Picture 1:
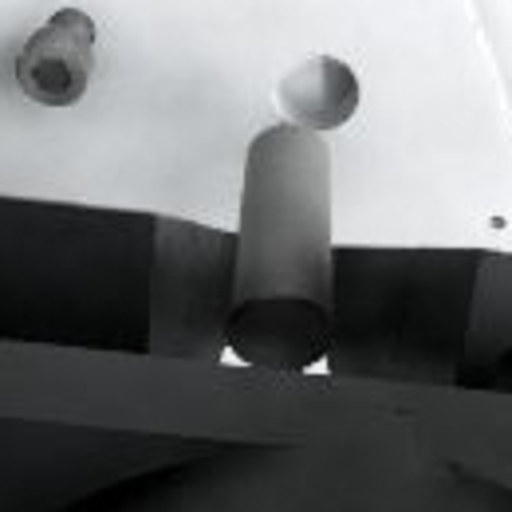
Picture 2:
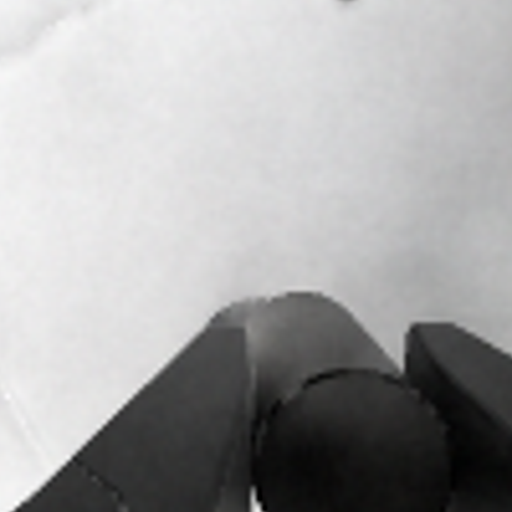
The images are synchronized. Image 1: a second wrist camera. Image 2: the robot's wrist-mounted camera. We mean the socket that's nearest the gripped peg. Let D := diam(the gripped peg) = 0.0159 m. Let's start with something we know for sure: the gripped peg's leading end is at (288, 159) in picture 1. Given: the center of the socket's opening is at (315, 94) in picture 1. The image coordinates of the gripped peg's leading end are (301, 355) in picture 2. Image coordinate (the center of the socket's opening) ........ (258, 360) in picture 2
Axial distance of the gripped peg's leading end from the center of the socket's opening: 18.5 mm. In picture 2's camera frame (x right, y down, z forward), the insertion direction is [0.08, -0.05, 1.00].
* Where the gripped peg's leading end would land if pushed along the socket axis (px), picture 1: (289, 110)
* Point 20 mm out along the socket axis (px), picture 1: (316, 147)
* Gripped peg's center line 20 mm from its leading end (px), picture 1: (285, 221)
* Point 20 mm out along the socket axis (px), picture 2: (262, 391)
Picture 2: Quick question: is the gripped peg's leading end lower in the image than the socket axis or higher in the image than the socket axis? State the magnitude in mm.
4.2 mm higher
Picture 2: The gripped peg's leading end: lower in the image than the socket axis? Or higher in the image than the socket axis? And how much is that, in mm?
4.2 mm higher
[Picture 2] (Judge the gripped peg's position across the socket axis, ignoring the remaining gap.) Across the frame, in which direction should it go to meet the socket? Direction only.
left
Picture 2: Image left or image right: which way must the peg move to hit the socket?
Image left
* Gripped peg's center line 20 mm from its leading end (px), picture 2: (317, 390)
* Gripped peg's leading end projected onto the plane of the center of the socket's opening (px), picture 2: (292, 331)
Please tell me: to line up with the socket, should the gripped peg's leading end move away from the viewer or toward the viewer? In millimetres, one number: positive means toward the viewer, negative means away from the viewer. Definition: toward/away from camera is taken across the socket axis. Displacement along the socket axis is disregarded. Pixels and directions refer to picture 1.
3.5
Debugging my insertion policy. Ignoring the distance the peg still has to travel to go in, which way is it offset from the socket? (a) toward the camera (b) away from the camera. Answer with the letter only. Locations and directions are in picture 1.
b
